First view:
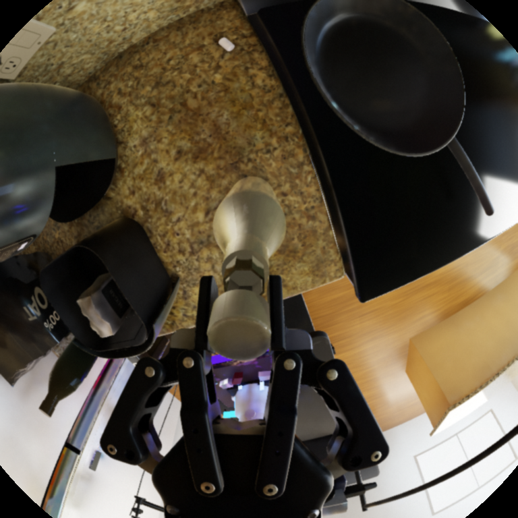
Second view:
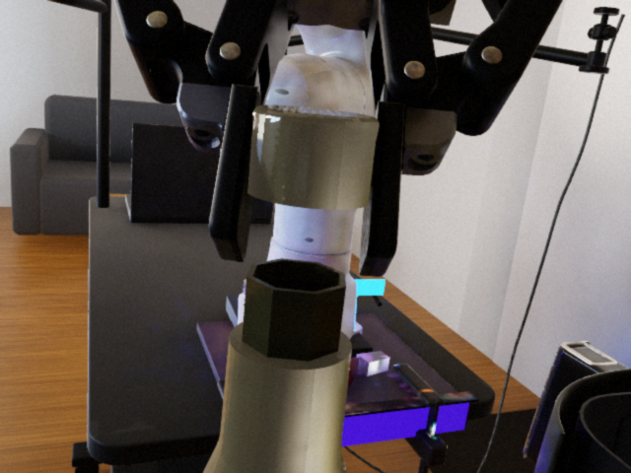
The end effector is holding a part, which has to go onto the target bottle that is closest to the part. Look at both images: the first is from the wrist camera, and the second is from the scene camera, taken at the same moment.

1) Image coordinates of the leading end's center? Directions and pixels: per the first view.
(241, 313)
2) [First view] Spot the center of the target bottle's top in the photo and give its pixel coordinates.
(243, 286)
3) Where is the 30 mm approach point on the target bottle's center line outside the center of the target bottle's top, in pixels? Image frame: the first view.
(241, 320)
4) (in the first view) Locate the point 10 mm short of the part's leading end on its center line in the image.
(240, 326)
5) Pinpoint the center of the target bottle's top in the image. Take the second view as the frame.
(297, 274)
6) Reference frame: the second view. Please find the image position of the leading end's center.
(308, 194)
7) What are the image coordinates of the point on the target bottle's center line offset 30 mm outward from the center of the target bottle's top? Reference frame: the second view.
(309, 151)
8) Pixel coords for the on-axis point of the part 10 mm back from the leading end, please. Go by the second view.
(312, 153)
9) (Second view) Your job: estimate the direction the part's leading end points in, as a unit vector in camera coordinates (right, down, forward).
[-0.10, 0.96, 0.26]
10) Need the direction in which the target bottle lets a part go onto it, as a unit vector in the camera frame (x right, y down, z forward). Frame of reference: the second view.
[-0.10, 0.96, 0.26]
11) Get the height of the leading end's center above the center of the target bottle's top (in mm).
19.0
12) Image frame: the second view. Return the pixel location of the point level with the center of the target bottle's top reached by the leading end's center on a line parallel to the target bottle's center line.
(301, 268)
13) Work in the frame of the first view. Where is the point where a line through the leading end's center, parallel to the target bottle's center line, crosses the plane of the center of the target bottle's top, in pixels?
(243, 293)
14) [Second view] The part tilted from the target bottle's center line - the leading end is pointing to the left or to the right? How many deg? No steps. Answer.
0 degrees
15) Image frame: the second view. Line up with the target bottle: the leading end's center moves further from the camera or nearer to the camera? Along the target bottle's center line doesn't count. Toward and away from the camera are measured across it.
nearer
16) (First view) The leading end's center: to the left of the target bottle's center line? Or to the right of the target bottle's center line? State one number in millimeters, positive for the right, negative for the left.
-0.1
